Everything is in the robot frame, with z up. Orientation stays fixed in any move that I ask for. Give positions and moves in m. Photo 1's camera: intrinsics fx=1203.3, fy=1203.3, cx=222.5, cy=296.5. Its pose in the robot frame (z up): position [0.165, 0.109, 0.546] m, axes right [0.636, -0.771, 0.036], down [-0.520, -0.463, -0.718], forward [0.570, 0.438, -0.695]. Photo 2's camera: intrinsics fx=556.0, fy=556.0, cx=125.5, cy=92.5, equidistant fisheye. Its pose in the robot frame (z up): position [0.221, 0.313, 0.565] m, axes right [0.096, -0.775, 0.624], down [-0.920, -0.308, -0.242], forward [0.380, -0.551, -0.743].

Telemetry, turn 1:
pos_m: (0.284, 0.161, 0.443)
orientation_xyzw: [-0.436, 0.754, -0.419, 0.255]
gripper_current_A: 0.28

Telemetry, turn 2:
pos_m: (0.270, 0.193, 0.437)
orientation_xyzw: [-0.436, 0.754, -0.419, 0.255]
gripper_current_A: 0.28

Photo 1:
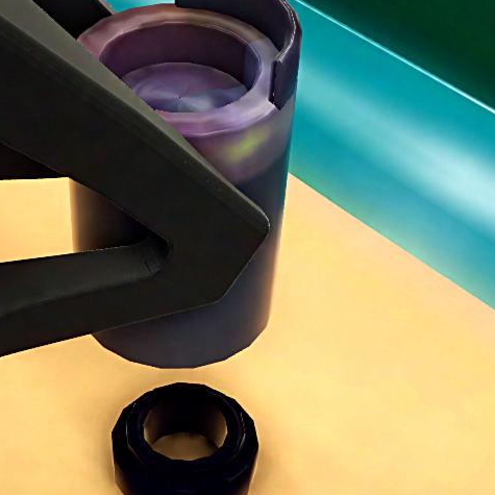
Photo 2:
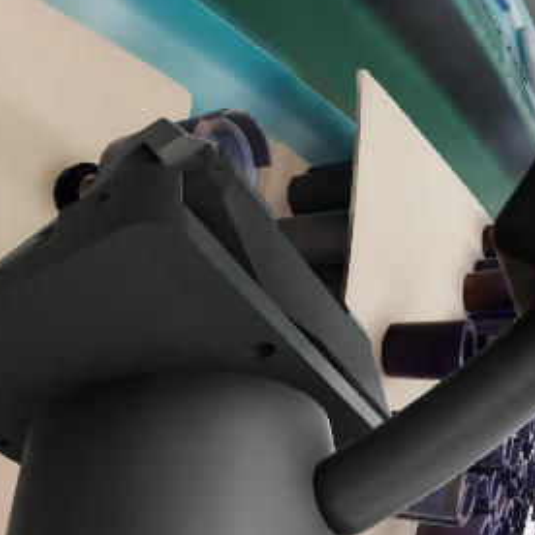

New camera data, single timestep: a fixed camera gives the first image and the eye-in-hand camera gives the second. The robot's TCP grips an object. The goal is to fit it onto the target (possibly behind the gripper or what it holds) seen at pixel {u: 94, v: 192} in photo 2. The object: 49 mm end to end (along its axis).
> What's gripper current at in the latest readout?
0.28 A
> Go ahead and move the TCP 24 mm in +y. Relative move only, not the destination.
(0.000, 0.024, 0.000)
